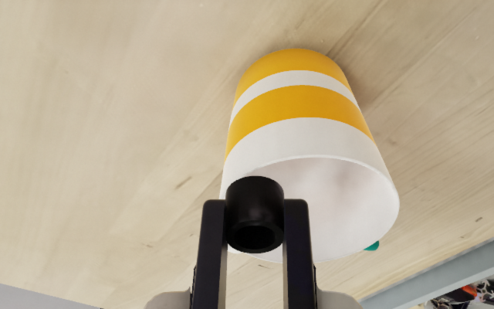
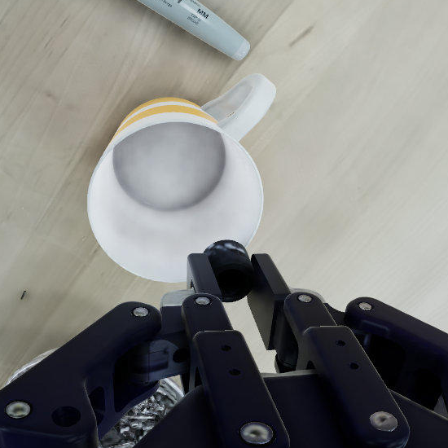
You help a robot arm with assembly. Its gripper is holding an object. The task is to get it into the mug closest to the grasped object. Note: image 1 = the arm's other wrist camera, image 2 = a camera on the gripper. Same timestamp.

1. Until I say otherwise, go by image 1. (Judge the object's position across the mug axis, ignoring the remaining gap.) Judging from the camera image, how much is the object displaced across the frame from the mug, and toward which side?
18.3 mm toward the left
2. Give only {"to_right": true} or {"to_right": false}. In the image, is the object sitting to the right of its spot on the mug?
{"to_right": false}
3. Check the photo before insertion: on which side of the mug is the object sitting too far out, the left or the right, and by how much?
The left, 18.3 mm
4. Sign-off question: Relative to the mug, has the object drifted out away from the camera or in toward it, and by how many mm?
In toward the camera, 23.4 mm
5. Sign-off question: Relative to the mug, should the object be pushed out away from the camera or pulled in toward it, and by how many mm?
Out away from the camera, 23.4 mm
